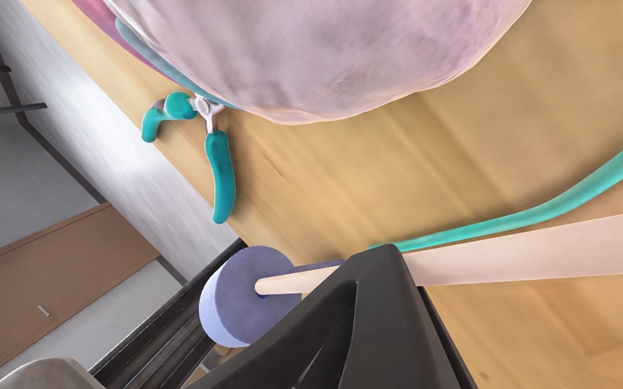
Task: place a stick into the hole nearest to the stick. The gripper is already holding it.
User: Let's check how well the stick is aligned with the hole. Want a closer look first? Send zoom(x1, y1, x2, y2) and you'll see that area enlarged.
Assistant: zoom(210, 250, 310, 350)
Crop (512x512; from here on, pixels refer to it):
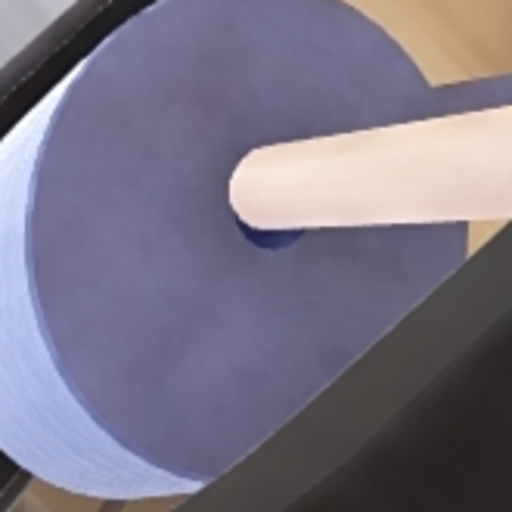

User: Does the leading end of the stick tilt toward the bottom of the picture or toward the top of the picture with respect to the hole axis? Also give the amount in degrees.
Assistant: up, 9 degrees

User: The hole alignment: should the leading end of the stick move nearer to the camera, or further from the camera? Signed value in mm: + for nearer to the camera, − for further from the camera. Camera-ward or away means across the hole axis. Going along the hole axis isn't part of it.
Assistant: -6.3

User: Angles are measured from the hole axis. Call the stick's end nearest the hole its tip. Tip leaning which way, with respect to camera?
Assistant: Away from the camera.

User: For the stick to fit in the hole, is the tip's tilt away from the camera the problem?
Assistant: Yes

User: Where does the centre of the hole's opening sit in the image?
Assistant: (273, 202)

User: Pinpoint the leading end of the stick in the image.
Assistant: (252, 188)

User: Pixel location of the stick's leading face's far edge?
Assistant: (279, 175)

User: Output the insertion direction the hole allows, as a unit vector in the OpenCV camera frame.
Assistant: [-0.56, 0.50, 0.66]

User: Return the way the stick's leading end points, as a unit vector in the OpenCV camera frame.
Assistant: [-0.60, 0.36, 0.71]

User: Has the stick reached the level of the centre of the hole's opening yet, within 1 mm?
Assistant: no

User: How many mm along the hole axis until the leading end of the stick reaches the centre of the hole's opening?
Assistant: 9.8 mm

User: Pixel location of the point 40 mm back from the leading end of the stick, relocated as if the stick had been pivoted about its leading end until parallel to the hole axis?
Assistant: (456, 79)

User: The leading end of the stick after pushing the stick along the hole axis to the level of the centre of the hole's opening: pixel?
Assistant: (216, 208)
